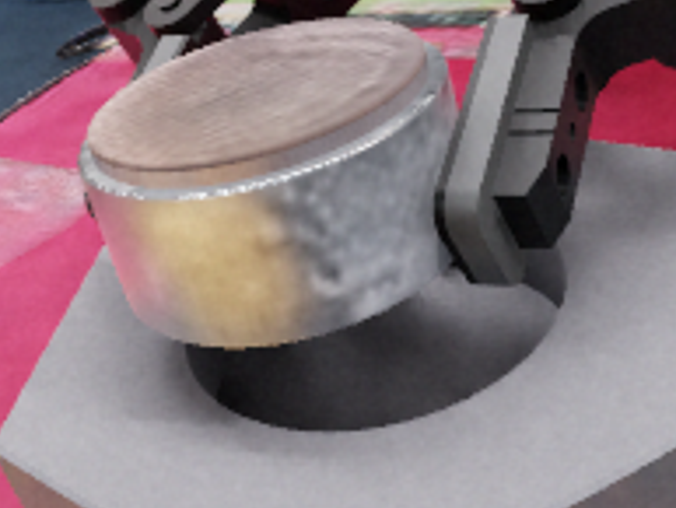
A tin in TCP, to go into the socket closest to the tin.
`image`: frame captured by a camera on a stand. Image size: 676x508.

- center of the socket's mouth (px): [372, 298]
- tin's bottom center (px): [300, 241]
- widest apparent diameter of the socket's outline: 388 px
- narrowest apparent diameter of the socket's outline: 224 px
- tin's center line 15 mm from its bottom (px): [275, 159]
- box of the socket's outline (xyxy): [185, 194, 566, 431]
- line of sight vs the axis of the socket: 55.1 degrees
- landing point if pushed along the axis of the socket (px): [318, 299]
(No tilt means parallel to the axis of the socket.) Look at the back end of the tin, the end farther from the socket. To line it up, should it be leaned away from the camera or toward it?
Toward it
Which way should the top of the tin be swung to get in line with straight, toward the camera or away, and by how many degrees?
Toward the camera, 3.5°
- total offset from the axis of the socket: 9.3 mm
